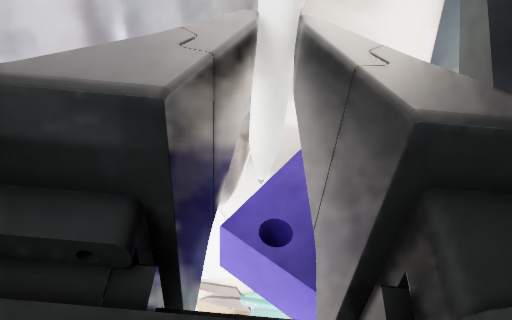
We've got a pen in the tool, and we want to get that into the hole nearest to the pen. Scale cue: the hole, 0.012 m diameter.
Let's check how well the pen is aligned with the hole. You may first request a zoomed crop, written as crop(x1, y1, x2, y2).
crop(200, 100, 380, 280)
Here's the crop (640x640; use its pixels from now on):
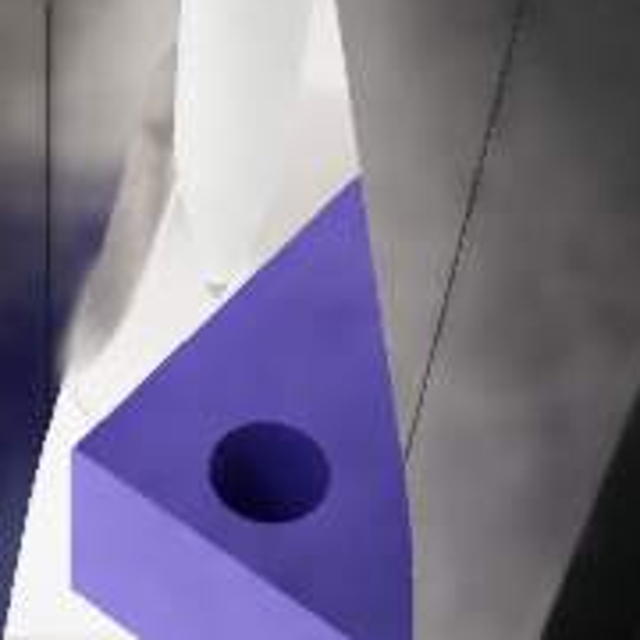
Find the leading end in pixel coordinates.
(215, 297)
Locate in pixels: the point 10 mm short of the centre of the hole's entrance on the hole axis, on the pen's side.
(279, 409)
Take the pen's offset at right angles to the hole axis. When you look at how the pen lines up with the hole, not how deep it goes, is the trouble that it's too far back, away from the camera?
Yes
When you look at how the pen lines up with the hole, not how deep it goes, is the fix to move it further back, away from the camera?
No
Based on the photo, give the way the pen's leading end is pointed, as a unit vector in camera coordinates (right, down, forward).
[-0.06, 0.69, 0.72]
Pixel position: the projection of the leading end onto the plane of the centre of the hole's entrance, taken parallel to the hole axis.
(206, 387)
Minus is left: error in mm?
-7 mm
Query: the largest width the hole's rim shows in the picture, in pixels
123
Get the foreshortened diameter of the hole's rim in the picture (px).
100
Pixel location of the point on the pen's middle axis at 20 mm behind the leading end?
(231, 146)
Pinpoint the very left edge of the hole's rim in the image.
(208, 463)
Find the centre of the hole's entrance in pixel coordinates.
(269, 471)
